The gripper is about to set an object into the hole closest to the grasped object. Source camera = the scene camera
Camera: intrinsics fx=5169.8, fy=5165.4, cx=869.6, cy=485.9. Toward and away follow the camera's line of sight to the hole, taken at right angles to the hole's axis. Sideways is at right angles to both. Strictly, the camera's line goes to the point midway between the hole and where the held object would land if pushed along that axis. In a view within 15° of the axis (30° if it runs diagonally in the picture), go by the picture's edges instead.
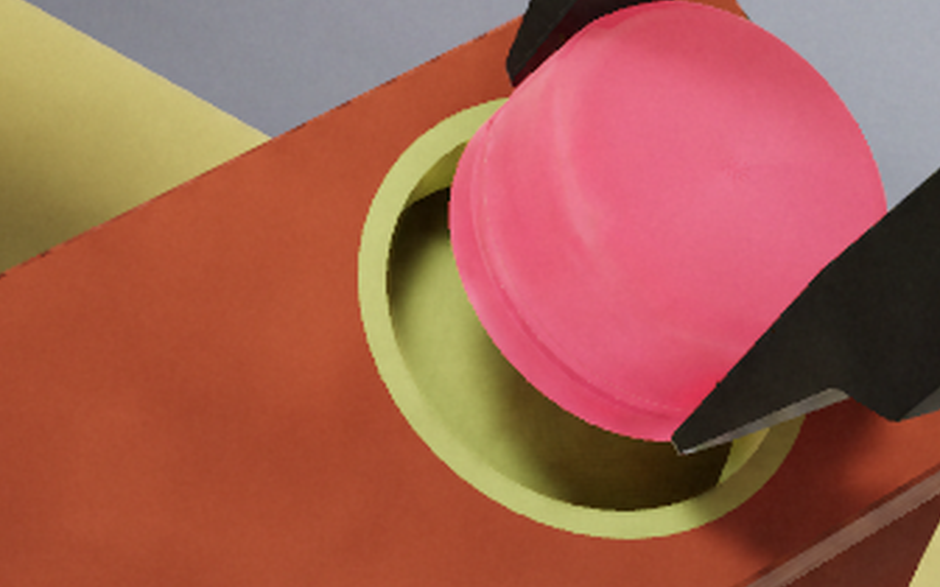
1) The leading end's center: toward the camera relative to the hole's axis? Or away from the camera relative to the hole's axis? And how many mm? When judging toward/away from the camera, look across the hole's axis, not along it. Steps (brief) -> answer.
Leading end at (618, 265), hole at (590, 313)
Gap along the axis ≈ 4.5 mm
Pushed straight in, it lands at (597, 289)
Its miss has a component of 23.0 px away from the camera
Scale that way ≈ 10.1 px/mm
Offset = 23.0 / 10.1 = 2.3 mm
=> 2.3 mm away
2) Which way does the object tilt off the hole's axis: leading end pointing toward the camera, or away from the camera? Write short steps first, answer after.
If it were straight, the object would be seen about 34° from end-on
It's seen about 42° from end-on
Its back end leans 42 - 34 = 8° away from the camera, so its leading end points toward the camera
=> Toward
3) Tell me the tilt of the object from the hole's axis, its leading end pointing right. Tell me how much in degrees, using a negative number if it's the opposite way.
-6
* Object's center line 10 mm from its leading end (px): (681, 210)
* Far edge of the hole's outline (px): (704, 181)
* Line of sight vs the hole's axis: 34°
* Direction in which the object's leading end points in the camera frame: [-0.54, 0.41, 0.73]
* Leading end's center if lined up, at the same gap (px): (610, 289)
